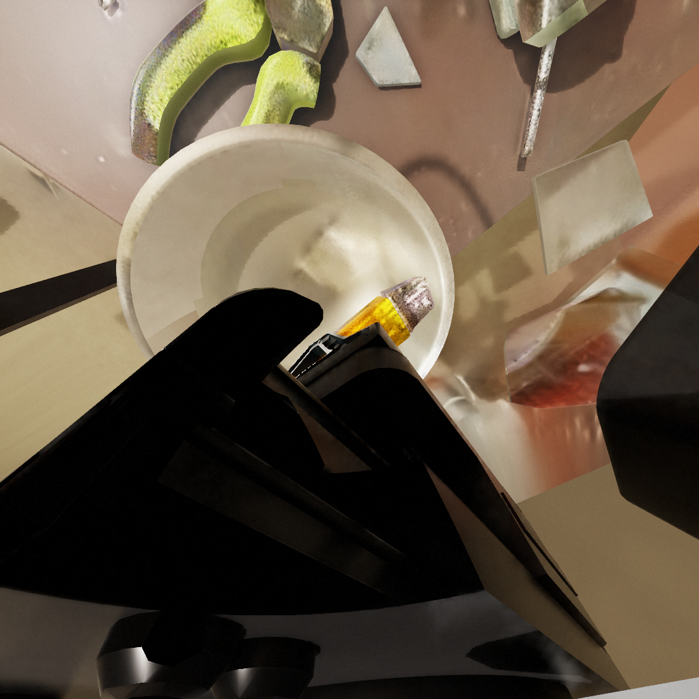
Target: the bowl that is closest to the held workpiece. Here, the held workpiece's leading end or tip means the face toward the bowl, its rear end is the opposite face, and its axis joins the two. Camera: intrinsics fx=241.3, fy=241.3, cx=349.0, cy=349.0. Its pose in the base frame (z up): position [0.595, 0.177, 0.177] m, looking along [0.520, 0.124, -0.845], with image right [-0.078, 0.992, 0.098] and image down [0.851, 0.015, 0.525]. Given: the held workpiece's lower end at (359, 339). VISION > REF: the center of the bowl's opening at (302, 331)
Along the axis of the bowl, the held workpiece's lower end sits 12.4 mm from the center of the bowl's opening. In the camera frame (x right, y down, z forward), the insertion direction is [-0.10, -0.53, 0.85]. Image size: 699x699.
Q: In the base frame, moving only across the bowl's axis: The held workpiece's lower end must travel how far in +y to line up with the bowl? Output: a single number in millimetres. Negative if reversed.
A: -29.7

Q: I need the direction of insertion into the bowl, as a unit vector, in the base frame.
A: [0.00, 0.00, -1.00]

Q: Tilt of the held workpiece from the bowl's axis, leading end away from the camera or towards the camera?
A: away

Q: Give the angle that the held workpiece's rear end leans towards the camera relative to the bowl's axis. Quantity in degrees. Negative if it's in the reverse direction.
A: +13.8

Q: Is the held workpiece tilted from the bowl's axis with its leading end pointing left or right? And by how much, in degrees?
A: left, 6.3°

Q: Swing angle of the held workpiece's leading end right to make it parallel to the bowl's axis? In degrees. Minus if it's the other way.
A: +6.3

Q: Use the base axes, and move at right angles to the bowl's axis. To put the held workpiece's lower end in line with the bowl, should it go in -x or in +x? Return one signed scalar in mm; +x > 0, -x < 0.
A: +2.8

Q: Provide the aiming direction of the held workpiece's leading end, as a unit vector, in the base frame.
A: [0.25, -0.09, -0.97]

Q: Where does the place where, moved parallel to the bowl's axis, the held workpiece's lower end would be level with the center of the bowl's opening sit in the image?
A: (356, 328)

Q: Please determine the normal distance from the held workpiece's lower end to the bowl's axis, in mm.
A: 29.8 mm
